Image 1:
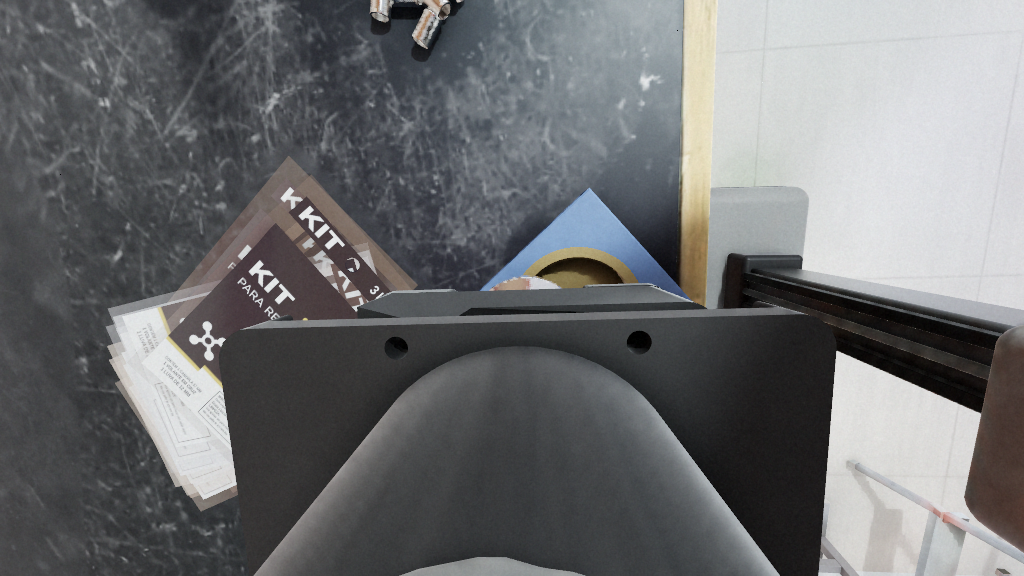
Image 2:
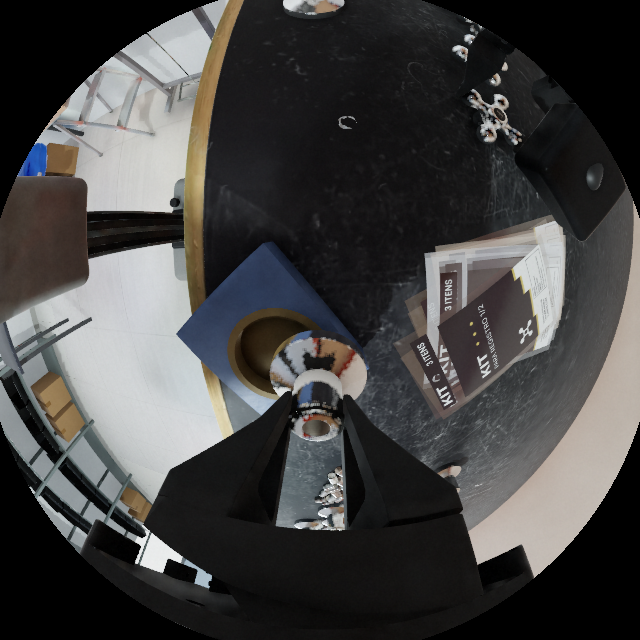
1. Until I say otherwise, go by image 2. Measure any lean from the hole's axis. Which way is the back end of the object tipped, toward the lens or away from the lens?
Away from the lens
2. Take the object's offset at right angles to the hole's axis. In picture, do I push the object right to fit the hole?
No
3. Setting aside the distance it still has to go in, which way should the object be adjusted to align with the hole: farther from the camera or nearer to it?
Farther
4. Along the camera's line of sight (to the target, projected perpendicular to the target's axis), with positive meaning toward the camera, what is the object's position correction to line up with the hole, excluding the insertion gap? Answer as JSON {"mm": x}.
{"mm": -7}
